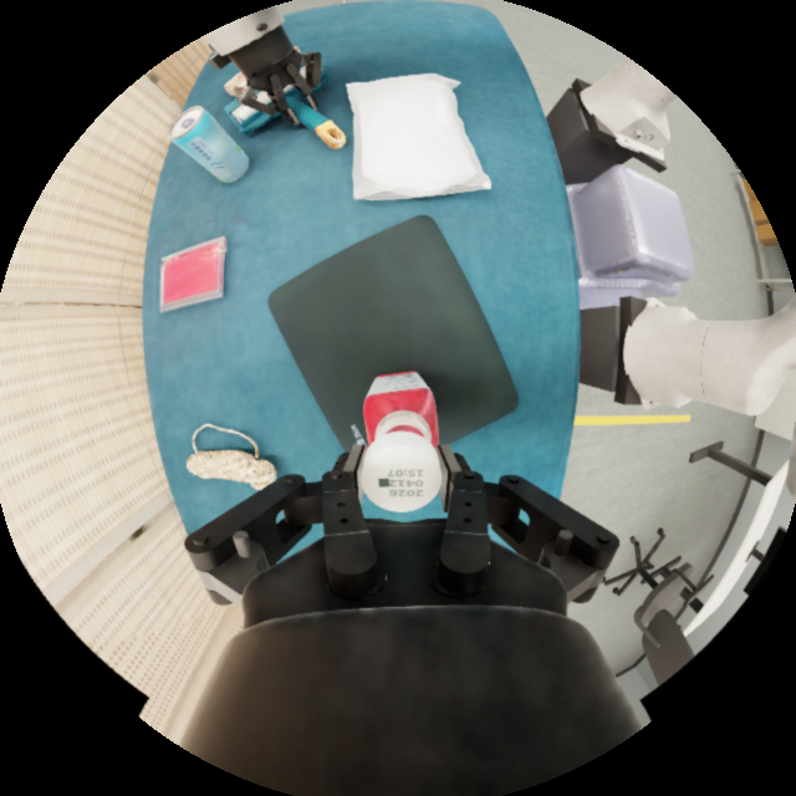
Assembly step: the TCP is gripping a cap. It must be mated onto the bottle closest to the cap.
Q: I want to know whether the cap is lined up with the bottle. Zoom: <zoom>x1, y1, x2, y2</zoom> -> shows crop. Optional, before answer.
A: <zoom>330, 380, 480, 530</zoom>
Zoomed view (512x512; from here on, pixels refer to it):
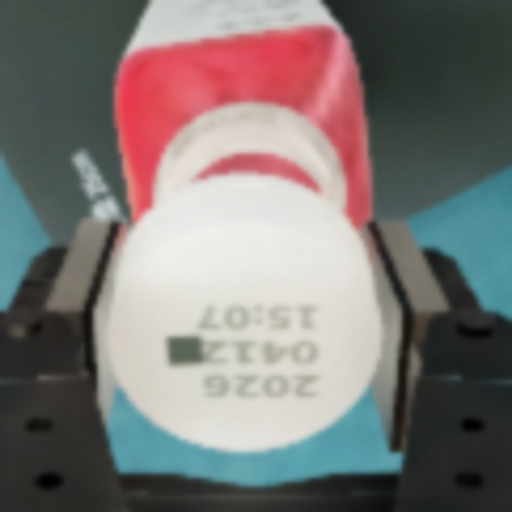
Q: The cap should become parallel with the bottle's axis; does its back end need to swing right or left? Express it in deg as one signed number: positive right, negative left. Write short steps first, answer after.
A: Leading end at [243, 289]
10 mm back along its center line: [244, 324]
If it were straight, that would be at [244, 318]
The difference has a component of 0.8 px left
At about 6.76 px/mm, that's 0.8 / 6.76 = 0.1 mm
Its back end leans asin(0.1 / 10) = 1° that way, so its leading end points right
=> 1
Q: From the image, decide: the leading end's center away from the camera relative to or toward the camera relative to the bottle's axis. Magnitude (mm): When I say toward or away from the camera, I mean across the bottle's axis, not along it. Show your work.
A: Leading end at [243, 289], bottle at [253, 226]
Gap along the axis ≈ 34.4 mm
Pushed straight on, it lands at [240, 212]
Its miss has a component of 15.0 px toward the camera
Scale that way ≈ 4.9 px/mm
Offset = 15.0 / 4.9 = 3.1 mm
=> toward, 3.1 mm
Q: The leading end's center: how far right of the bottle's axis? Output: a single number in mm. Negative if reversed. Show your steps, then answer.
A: Leading end at [243, 289], bottle at [253, 226]
Gap along the axis ≈ 34.4 mm
Pushed straight on, it lands at [240, 212]
Its miss has a component of 12.3 px left
Scale that way ≈ 5.23 px/mm
Offset = 12.3 / 5.23 = 2.4 mm
=> -2.4
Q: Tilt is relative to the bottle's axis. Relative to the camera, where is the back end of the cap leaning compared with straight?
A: Away from the camera
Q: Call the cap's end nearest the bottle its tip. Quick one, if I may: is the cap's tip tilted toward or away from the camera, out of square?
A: Toward
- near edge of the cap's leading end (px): [235, 172]
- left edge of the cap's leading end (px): [116, 295]
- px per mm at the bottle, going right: 5.2
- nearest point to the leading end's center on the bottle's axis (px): [259, 305]
